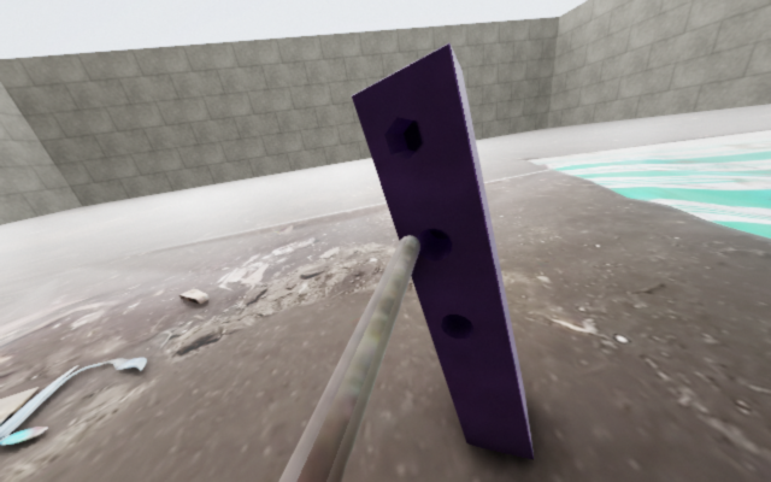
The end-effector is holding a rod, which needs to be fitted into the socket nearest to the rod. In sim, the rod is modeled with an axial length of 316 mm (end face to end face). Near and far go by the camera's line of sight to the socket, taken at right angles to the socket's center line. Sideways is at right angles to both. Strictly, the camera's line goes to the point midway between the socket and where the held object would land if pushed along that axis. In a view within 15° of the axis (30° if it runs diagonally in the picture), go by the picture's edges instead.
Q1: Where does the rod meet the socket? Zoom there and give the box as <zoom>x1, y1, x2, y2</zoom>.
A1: <zoom>340, 170, 470, 300</zoom>
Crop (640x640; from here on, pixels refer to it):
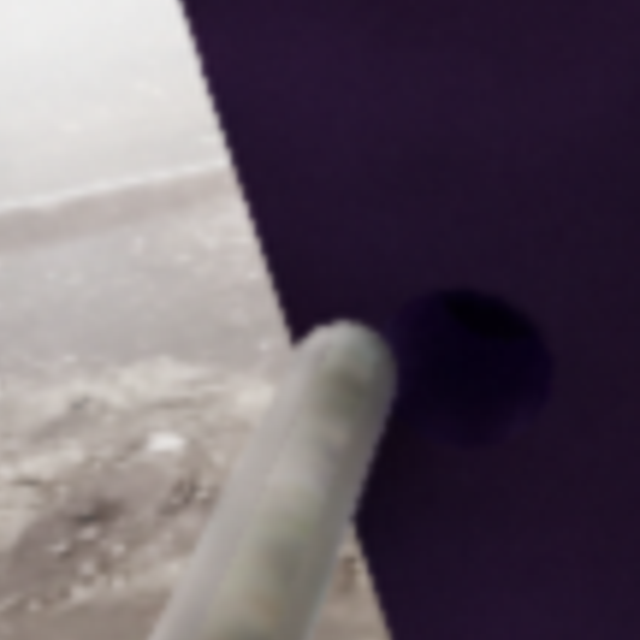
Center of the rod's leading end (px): (350, 355)
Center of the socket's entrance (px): (461, 371)
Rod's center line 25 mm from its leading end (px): (258, 591)
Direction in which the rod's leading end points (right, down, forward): [0.28, -0.50, 0.82]
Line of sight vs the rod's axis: 32 deg
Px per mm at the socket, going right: 14.4
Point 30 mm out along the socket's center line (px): (344, 631)
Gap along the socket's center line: 0.2 cm
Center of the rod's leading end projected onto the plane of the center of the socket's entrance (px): (359, 342)
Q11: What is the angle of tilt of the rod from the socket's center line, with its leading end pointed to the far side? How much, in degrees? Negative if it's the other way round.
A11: -3
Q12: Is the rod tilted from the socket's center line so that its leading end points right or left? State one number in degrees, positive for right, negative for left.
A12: -6
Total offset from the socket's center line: 0.8 cm
